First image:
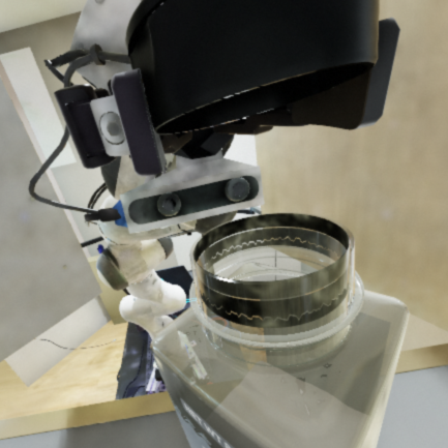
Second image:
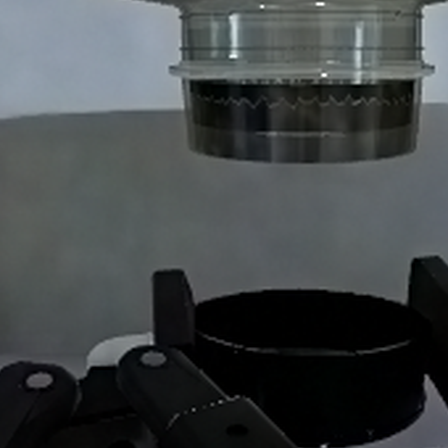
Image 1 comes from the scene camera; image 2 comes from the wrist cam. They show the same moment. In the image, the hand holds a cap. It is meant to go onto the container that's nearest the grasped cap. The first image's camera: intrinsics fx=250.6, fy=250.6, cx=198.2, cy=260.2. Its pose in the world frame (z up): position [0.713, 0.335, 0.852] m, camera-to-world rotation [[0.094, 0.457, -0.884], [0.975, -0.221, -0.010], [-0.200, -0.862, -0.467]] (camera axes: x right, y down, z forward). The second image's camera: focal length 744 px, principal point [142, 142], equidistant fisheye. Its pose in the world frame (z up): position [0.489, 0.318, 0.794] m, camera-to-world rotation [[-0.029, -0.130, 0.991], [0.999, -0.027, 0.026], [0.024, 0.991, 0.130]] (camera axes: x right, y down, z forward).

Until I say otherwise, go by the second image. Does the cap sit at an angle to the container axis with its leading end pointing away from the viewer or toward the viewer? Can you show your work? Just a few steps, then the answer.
Leading end at [307, 317]
10 mm back along its center line: [305, 360]
If it were straight, that would be at [305, 359]
The difference has a component of 1.8 px toward the viewer
At about 1.85 px/mm, that's 1.8 / 1.85 = 1.0 mm
Its tail end leans asin(1.0 / 10) = 6° that way, so its leading end points away from the viewer
Answer: Away
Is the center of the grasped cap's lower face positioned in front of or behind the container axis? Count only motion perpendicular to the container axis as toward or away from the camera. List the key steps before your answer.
The second image: leading end at [307, 317], container at [302, 145]
The first image: leading end at [250, 107], container at [264, 239]
Let g be the gap along the axis, d the offset away from the second image's camera, and s the offset to the right in the second image
s ≈ 2.0 mm
In the second image it looks 37.0 mm out along the axis: 0.99 g - 0.14 d = 37.0
In the first image it looks -0.6 mm across the axis (right is positive): 0.51 d + 0.86 s = -0.6
Solving: g = 36.7 mm, d = -4.5 mm
Answer: In front
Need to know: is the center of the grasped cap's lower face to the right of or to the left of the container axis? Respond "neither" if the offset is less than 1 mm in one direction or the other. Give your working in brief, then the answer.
Leading end at [307, 317], container at [302, 145]
Gap along the axis ≈ 36.7 mm
Pushed straight on, it lands at [311, 148]
Its miss has a component of 9.4 px to the right
Scale that way ≈ 4.76 px/mm
Offset = 9.4 / 4.76 = 2.0 mm
Answer: Right
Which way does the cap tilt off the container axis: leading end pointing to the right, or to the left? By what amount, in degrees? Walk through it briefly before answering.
Leading end at [307, 317]
10 mm back along its center line: [305, 360]
If it were straight, that would be at [305, 359]
The difference has a component of 0.3 px to the left
At about 4.52 px/mm, that's 0.3 / 4.52 = 0.1 mm
Its tail end leans asin(0.1 / 10) = 1° that way, so its leading end points to the right
Answer: 1° right
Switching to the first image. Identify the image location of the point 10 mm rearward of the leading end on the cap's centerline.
[244, 61]
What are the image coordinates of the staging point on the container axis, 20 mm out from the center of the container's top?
[259, 175]
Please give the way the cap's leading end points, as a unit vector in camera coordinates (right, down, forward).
[0.24, 0.89, 0.38]
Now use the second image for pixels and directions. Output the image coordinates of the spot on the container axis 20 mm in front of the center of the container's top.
[300, 237]
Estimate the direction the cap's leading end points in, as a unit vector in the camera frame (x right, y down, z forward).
[0.00, -1.00, -0.04]
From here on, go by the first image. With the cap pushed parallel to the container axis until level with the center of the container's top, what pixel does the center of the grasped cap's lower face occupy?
[262, 233]
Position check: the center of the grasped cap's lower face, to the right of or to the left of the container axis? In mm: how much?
0.6 mm left
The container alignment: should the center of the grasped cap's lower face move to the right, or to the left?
Right
